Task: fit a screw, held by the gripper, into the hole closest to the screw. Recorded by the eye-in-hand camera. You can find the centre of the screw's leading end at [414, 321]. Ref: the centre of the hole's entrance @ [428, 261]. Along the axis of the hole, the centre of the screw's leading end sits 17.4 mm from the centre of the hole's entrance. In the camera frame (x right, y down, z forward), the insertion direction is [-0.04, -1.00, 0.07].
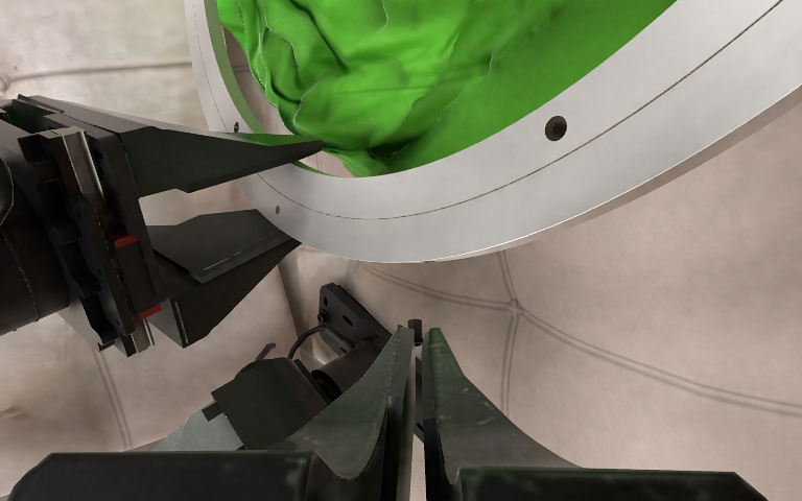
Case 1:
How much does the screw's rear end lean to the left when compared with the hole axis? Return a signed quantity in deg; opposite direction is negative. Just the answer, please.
-1
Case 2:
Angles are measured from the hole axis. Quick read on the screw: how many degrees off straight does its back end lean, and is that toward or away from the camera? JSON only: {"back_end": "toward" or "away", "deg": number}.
{"back_end": "toward", "deg": 23}
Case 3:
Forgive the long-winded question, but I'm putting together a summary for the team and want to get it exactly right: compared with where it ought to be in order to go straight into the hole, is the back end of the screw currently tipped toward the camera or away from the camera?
Toward
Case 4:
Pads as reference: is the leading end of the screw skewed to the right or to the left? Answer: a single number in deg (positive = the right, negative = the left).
-3
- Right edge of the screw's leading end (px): [421, 321]
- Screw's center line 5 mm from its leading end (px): [415, 337]
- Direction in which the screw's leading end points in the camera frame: [-0.03, -0.89, 0.46]
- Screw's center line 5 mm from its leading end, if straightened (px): [415, 338]
